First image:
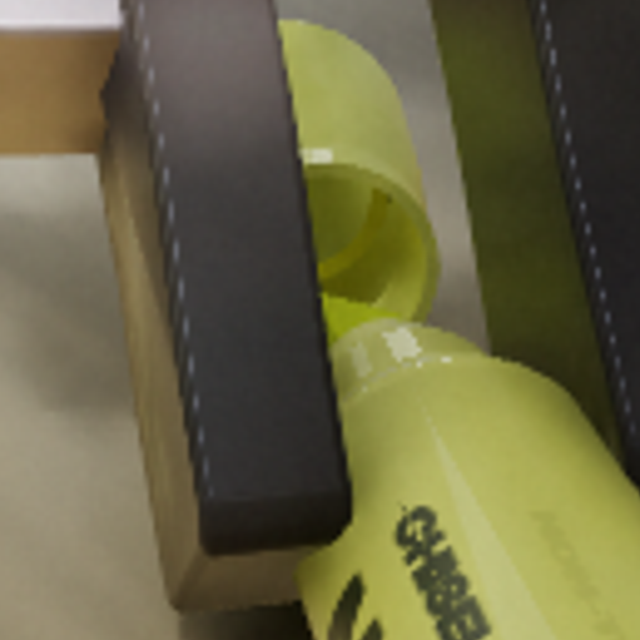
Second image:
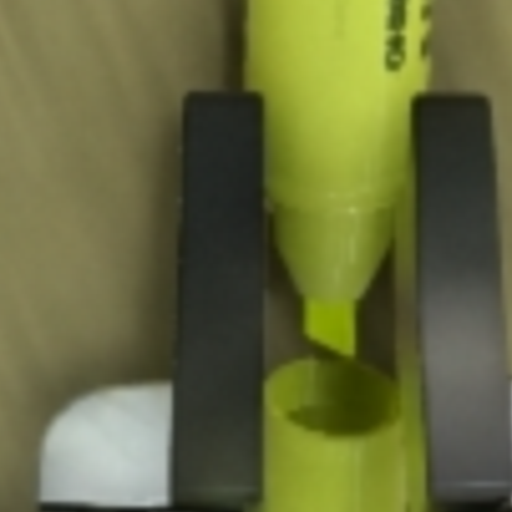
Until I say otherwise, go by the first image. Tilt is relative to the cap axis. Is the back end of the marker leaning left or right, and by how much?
Right, 3.2°
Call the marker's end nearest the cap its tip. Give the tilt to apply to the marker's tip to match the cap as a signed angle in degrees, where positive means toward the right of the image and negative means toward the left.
+3.2°
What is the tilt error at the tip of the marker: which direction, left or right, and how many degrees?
Left, 3.2°
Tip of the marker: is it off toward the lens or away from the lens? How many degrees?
Toward the lens, 1.7°
